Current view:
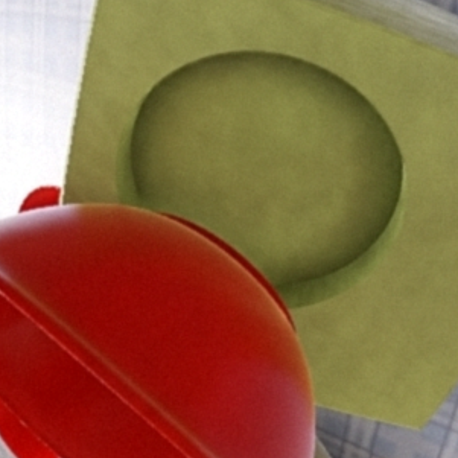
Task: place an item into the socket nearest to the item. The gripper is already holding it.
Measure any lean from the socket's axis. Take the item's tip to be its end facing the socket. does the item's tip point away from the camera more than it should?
no
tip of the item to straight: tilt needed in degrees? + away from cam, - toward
+18°
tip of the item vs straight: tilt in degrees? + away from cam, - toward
-18°
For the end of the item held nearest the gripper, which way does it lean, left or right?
left
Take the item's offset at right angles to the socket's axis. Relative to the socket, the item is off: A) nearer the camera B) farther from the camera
B
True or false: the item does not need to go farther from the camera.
True
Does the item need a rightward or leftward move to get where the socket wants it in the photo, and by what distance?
Rightward, 4.7 mm
